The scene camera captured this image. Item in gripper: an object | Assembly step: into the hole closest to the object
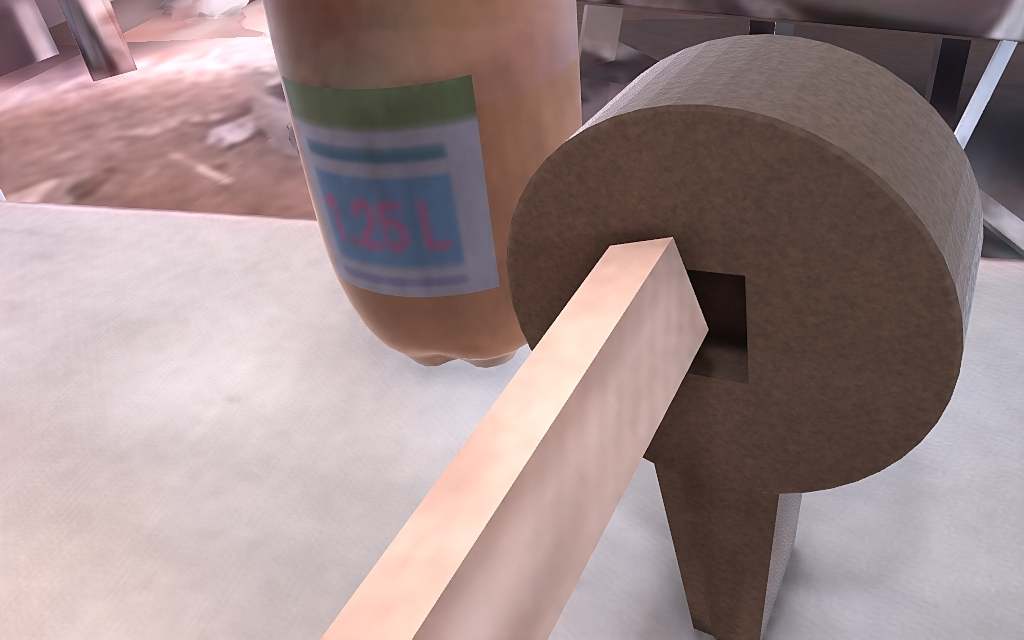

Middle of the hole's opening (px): [702, 326]
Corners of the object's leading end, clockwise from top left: [609, 245], [672, 237], [708, 329], [647, 333]
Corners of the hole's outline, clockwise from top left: [654, 265], [745, 275], [748, 384], [665, 369]
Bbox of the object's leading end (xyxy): [609, 237, 708, 333]
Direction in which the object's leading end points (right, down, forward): [0.48, -0.60, 0.65]
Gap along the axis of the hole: 1.9 mm
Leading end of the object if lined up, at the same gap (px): [698, 332]
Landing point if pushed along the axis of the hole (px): [663, 282]
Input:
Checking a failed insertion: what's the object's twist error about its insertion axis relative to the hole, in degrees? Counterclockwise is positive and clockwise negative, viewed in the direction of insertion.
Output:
14.0°
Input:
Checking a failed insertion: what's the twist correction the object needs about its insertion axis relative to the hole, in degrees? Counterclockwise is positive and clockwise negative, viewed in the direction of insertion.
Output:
-14.0°
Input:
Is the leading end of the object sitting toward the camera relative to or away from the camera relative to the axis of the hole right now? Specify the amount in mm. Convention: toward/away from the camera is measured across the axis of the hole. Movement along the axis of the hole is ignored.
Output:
Toward, 3.8 mm
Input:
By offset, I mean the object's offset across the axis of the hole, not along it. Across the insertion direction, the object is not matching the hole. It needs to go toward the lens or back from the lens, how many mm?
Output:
Back from the lens, 3.8 mm.
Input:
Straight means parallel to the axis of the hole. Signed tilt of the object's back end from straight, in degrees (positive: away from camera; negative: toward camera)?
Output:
+2.8°
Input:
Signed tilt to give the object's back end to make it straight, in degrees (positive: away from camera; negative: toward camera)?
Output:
-2.8°
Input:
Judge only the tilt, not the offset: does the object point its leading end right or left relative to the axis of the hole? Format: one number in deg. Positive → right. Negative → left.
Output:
-1.8
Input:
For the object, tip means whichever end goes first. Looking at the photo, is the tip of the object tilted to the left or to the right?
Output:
To the left.
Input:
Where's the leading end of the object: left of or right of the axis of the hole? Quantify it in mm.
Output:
Left, 9.7 mm
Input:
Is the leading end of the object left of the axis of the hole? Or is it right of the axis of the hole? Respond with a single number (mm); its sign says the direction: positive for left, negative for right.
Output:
+9.7
